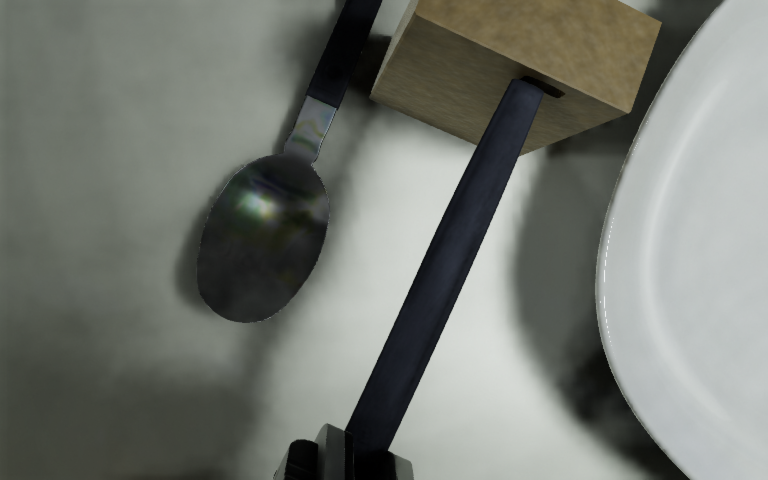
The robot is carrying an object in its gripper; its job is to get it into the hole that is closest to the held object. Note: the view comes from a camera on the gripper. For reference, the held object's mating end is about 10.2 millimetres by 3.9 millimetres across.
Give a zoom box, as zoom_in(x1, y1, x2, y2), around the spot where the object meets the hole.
zoom_in(420, 0, 640, 220)
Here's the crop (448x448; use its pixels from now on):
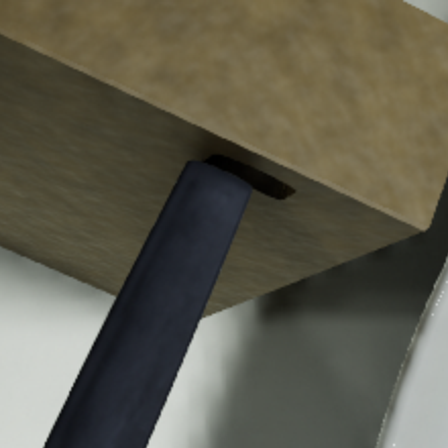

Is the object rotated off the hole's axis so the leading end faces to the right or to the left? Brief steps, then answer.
Leading end at [221, 171]
30 mm back along its center line: [123, 385]
If it were straight, that would be at [140, 391]
The difference has a component of 18.8 px to the left
At about 8.13 px/mm, that's 18.8 / 8.13 = 2.3 mm
Its back end leans asin(2.3 / 30) = 4° that way, so its leading end points to the right
So: right

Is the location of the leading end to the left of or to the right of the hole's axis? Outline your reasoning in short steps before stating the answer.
Leading end at [221, 171], hole at [249, 176]
Gap along the axis ≈ 0.6 mm
Pushed straight in, it lands at [223, 167]
Its miss has a component of 28.5 px to the left
Scale that way ≈ 8.06 px/mm
Offset = 28.5 / 8.06 = 3.5 mm
So: left

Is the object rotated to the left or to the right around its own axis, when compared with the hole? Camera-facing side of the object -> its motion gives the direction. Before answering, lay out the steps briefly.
Across its leading end, its midline runs from [188, 156] to [254, 185]
Matched to the hole, that would run from [191, 154] to [251, 187]
So it's rolled about 12° to the left
So: left

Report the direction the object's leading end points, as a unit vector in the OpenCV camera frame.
[0.42, -0.90, 0.06]

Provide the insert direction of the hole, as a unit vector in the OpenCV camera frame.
[0.35, -0.93, 0.07]

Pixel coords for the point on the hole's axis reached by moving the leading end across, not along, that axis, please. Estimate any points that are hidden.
[248, 180]
